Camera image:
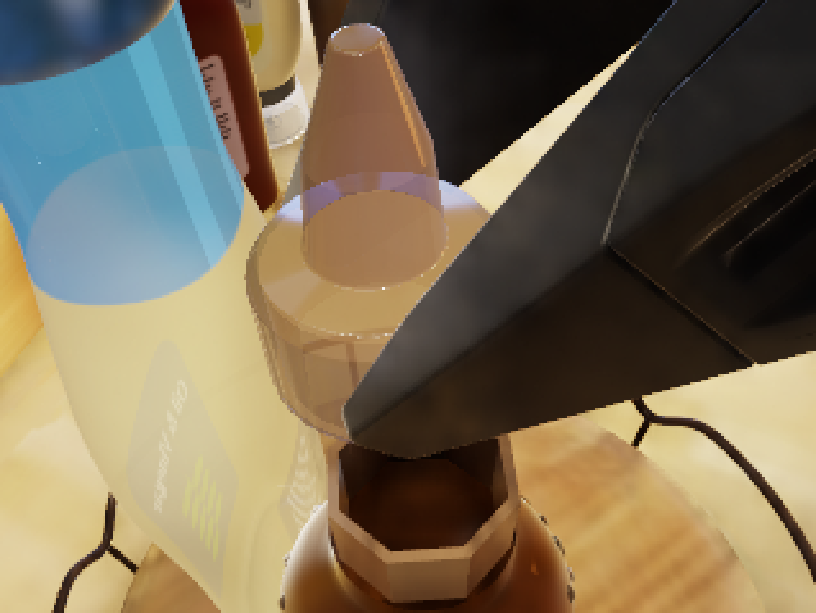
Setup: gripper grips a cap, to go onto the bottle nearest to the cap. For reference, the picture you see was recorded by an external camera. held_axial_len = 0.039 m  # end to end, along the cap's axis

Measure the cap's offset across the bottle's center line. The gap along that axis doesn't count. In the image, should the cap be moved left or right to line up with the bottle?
Right
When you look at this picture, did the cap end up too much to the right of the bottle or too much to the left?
left
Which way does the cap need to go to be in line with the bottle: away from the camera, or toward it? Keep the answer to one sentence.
It needs to go toward the camera.
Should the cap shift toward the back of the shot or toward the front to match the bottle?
Toward the front
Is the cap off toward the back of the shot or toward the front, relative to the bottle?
Toward the back
